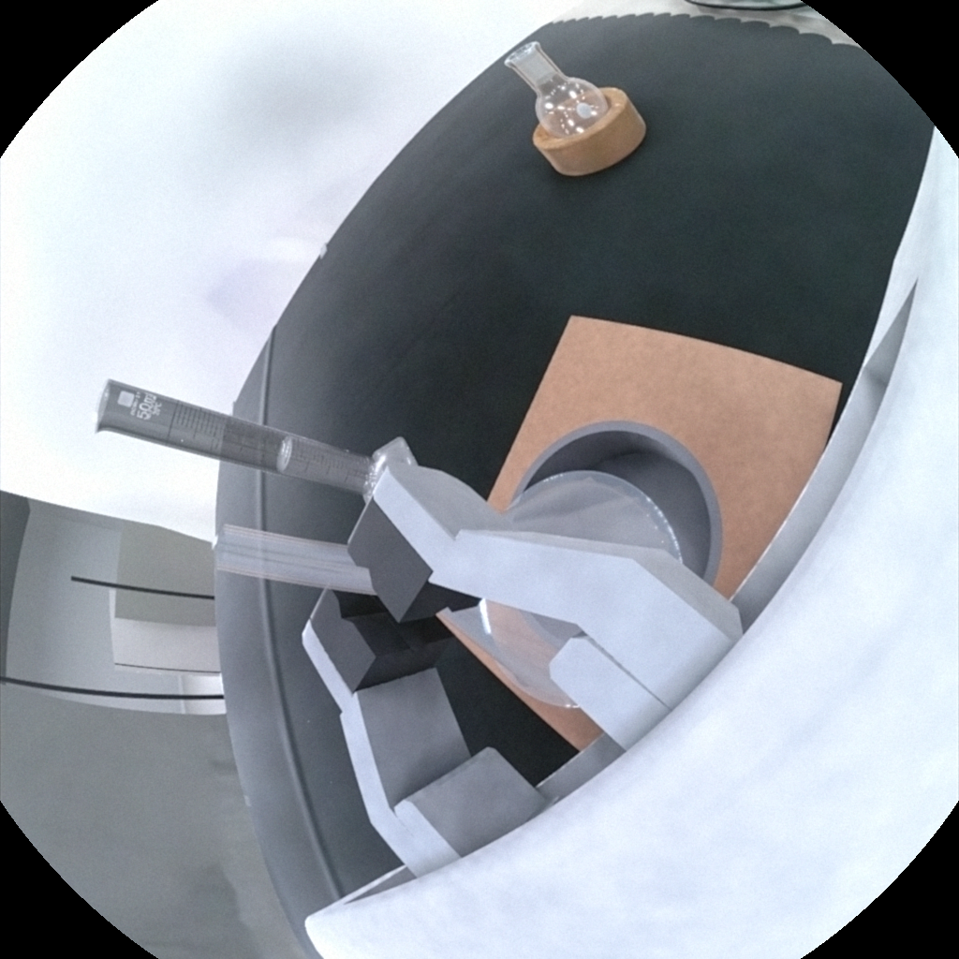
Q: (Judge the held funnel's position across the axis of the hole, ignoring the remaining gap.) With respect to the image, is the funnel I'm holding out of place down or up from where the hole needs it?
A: down
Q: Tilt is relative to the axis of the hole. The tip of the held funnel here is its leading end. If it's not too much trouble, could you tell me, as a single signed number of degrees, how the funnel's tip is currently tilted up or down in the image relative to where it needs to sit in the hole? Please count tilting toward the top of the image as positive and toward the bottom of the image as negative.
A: -2°
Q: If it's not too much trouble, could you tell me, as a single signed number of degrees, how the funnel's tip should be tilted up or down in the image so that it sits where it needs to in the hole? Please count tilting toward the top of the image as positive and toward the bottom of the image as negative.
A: +2°
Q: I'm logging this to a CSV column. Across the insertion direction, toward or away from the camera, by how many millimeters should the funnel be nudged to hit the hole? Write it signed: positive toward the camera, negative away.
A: -1.0
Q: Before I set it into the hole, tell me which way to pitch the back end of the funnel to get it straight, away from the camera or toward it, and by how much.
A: Toward the camera by 2°
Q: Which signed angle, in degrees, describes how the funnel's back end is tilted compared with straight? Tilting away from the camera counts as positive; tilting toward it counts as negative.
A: +2°
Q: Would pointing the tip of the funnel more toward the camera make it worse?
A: Yes
